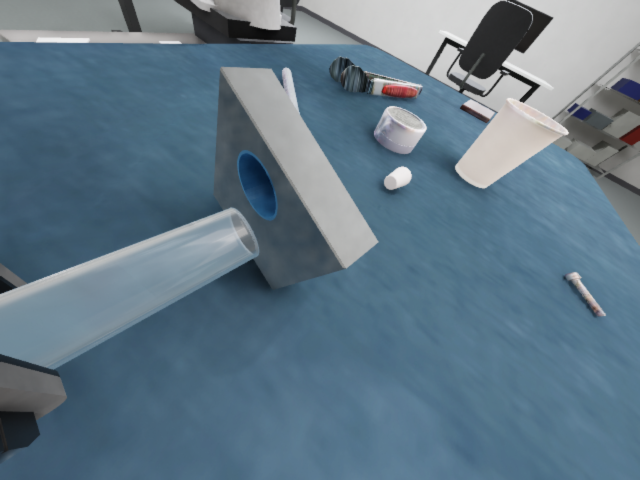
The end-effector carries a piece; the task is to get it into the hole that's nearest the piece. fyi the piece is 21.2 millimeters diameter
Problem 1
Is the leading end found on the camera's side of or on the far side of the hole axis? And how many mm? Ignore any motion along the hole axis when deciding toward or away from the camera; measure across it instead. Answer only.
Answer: 5.5 mm to the far side
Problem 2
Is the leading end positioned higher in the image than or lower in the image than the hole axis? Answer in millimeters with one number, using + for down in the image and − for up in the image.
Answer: +13.8
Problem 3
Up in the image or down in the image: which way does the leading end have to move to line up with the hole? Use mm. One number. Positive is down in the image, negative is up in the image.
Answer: -13.8
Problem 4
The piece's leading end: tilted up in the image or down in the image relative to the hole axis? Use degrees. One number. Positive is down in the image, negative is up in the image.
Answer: -0.2
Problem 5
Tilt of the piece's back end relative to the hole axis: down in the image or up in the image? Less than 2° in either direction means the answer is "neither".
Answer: neither
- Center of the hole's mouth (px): (256, 188)
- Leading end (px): (244, 232)
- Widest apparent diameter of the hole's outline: 70 px
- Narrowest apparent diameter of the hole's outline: 27 px
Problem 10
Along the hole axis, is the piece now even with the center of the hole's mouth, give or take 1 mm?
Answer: No
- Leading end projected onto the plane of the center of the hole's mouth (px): (266, 222)
